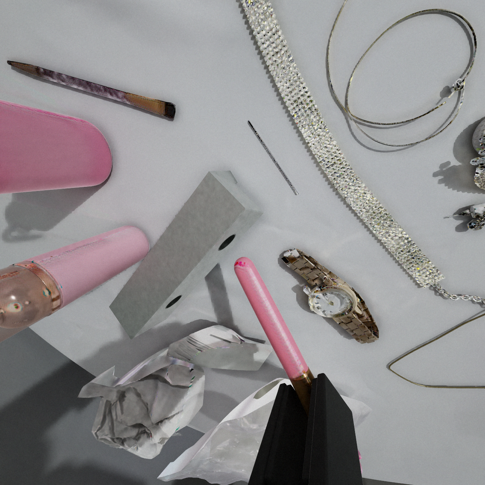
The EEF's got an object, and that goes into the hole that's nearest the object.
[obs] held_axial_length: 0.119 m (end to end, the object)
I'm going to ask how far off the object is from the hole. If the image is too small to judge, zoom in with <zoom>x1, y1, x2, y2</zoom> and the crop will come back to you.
<zoom>190, 210, 320, 340</zoom>
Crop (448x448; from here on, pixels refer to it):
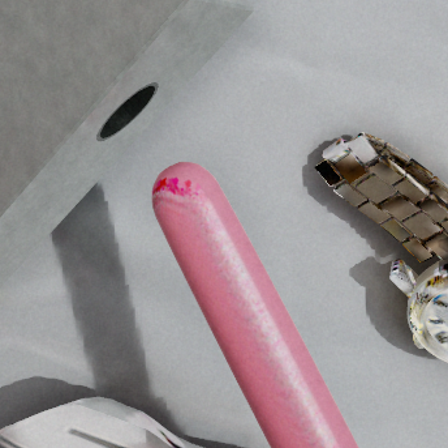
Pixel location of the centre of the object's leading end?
[169, 166]
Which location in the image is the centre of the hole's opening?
[127, 112]
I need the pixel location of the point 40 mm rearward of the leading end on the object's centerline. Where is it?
[280, 375]
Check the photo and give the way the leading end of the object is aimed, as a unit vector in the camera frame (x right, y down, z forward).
[-0.47, -0.85, 0.24]
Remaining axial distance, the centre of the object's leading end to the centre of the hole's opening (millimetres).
13 mm
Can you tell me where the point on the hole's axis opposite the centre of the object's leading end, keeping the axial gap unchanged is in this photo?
[174, 163]
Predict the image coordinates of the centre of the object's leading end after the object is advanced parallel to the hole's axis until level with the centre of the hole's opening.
[122, 114]
